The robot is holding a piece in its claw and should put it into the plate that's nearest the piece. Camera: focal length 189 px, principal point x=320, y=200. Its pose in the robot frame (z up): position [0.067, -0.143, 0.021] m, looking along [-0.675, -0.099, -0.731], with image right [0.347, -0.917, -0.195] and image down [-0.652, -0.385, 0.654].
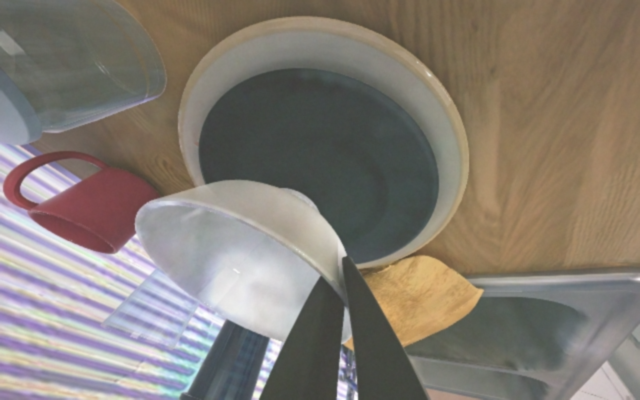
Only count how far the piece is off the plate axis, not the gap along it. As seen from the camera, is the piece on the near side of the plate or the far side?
far
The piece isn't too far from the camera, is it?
Yes, it is.
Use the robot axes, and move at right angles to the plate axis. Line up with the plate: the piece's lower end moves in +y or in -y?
-y
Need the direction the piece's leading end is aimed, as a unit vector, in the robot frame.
[-0.04, -0.12, -0.99]
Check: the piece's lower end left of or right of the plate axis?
Left
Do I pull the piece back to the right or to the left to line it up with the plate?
right
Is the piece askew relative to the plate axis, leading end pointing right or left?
Right
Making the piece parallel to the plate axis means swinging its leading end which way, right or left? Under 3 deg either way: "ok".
Left
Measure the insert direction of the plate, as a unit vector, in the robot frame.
[0.00, 0.00, -1.00]
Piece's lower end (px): x=291, y=214
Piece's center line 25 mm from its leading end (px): x=280, y=231
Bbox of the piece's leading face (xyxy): [262, 187, 321, 236]
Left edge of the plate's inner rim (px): x=212, y=168
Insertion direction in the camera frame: [0.20, -0.65, 0.73]
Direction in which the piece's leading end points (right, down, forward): [0.29, -0.58, 0.76]
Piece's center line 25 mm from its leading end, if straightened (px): x=283, y=233
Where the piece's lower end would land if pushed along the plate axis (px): x=293, y=210
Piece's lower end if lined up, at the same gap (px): x=310, y=210
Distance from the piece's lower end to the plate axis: 21.7 mm
